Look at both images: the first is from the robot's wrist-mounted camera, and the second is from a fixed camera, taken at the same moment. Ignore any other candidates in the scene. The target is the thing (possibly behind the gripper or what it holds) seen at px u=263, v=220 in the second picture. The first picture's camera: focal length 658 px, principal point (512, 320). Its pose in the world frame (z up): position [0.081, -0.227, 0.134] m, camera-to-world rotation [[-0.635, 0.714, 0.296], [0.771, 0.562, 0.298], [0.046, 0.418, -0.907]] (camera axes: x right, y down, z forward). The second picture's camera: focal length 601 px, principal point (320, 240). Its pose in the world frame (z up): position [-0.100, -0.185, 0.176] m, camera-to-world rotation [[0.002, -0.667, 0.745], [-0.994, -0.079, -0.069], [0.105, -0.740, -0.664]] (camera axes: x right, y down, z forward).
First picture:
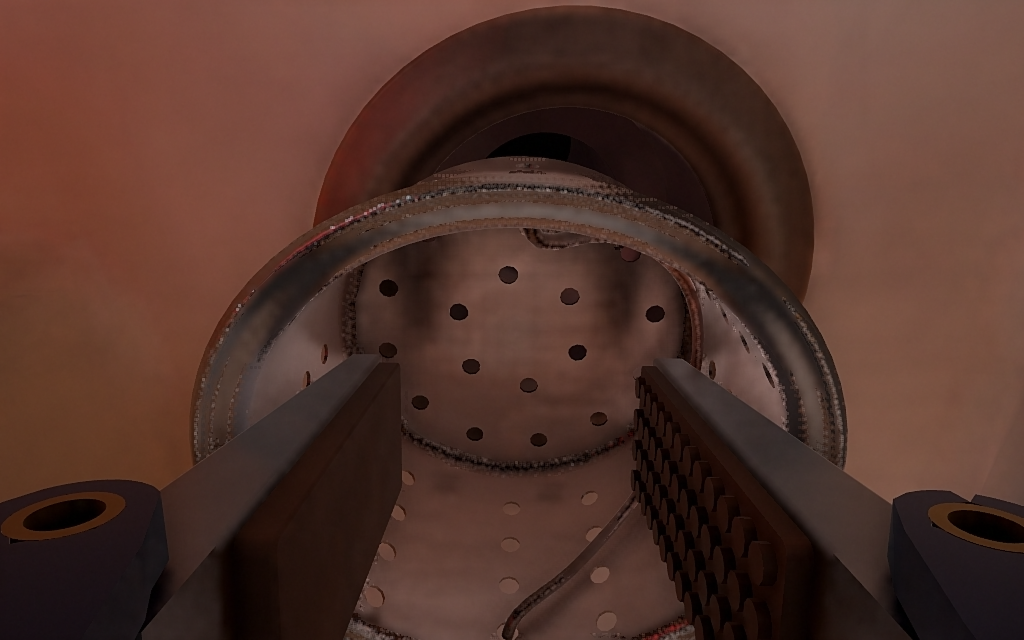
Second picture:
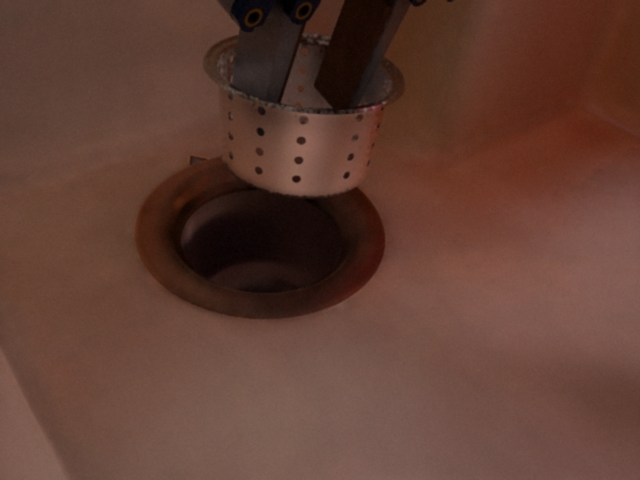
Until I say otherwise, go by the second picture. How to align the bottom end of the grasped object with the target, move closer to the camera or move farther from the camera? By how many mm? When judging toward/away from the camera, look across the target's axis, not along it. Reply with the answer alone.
Closer, 4.9 mm

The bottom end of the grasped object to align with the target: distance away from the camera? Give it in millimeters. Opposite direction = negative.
-4.9

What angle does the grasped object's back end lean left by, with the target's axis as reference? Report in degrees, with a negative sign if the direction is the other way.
-1

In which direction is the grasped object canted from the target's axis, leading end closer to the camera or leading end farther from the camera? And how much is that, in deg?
Closer, 5 degrees

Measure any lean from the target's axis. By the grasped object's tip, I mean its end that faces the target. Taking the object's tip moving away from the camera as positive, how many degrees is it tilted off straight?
-5°
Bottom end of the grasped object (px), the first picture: (519, 331)
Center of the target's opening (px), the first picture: (566, 285)
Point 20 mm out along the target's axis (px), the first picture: (578, 322)
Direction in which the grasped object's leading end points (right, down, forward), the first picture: [0.02, -0.46, 0.89]
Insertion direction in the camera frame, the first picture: [-0.05, -0.42, 0.91]
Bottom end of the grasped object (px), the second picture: (295, 160)
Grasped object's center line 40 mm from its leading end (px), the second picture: (305, 71)
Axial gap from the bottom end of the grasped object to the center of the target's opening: 31.1 mm
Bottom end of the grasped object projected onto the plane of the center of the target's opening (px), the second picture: (290, 215)
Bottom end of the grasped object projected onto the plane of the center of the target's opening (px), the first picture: (511, 270)
